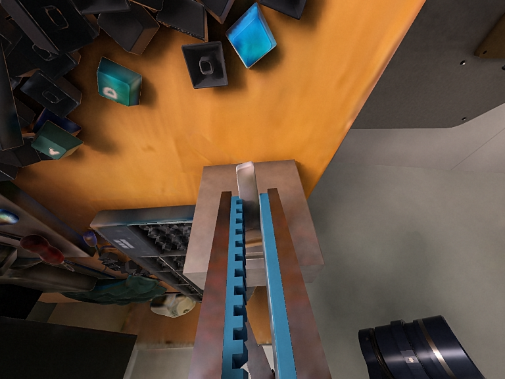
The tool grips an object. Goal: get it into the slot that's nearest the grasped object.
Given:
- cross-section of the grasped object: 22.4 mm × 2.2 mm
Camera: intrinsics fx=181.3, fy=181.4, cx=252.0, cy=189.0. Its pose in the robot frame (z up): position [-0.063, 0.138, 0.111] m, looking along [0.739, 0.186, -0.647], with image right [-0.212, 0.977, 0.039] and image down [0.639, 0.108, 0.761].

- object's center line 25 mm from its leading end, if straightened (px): (251, 221)
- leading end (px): (254, 244)
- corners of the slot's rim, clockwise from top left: (233, 254), (276, 251), (277, 257), (233, 260)
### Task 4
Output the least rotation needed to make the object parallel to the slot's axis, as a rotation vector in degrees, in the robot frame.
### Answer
[0, -1, 1]
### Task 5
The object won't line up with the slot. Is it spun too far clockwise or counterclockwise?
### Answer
It's spun 7° too far counterclockwise.
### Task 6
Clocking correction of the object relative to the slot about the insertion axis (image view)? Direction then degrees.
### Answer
CW 7 deg
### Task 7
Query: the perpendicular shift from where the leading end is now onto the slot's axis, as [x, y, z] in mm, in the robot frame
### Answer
[0.0, 0.0, 5.3]
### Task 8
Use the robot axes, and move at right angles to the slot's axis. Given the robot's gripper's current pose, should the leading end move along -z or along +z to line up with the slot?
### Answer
+z
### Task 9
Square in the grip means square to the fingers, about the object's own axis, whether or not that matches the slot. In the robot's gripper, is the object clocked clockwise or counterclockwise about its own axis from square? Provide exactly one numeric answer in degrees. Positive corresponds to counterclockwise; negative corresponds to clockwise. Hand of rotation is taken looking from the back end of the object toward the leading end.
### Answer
6
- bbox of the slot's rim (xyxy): [233, 251, 277, 260]
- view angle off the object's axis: 22 degrees
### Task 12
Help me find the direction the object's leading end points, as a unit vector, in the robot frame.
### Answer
[0.97, 0.26, -0.02]
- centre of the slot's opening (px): (255, 255)
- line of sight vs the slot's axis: 20 degrees
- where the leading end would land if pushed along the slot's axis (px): (255, 246)
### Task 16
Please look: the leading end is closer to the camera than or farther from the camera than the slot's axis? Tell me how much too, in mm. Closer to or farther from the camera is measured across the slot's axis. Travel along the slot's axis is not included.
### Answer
5 mm farther
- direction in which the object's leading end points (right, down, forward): [0.05, 0.63, 0.77]
